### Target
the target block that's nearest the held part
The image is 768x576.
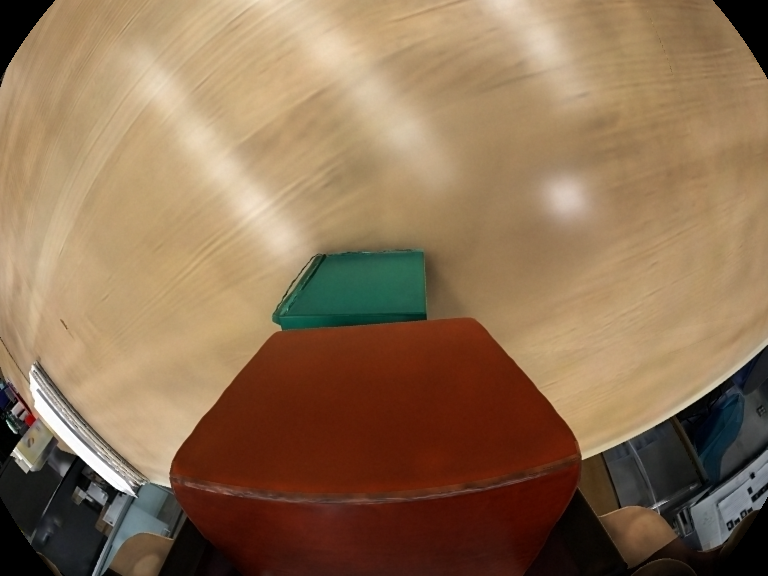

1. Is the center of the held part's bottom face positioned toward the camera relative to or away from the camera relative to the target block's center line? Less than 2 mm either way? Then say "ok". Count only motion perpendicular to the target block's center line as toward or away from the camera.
toward
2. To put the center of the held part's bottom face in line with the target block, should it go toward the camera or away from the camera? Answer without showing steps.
away
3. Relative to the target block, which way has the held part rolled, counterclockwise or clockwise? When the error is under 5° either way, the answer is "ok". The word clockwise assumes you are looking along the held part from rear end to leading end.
ok
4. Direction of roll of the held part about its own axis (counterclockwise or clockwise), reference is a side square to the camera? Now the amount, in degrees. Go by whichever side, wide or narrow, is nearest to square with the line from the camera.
3° counterclockwise
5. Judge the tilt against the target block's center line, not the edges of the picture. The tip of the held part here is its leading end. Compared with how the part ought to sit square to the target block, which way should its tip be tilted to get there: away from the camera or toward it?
Toward it
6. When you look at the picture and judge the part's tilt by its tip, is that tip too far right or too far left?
The tip is too far left.
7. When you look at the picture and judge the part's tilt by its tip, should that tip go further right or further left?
The tip should go further right.
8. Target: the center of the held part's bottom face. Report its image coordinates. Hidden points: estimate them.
(380, 406)
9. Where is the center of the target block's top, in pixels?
(355, 372)
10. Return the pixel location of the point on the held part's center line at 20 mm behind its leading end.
(381, 458)
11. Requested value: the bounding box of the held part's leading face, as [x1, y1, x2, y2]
[273, 314, 473, 467]
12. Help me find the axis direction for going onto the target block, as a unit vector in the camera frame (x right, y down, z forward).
[0.09, -0.47, 0.88]
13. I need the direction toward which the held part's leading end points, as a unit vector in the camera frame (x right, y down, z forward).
[-0.02, -0.24, 0.97]
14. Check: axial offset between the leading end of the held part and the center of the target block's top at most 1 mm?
no
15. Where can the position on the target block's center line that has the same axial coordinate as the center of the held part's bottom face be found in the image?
(347, 408)
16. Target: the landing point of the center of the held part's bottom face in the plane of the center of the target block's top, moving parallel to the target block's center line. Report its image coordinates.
(385, 370)
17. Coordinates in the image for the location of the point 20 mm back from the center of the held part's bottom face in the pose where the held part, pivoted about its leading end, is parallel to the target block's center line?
(371, 470)
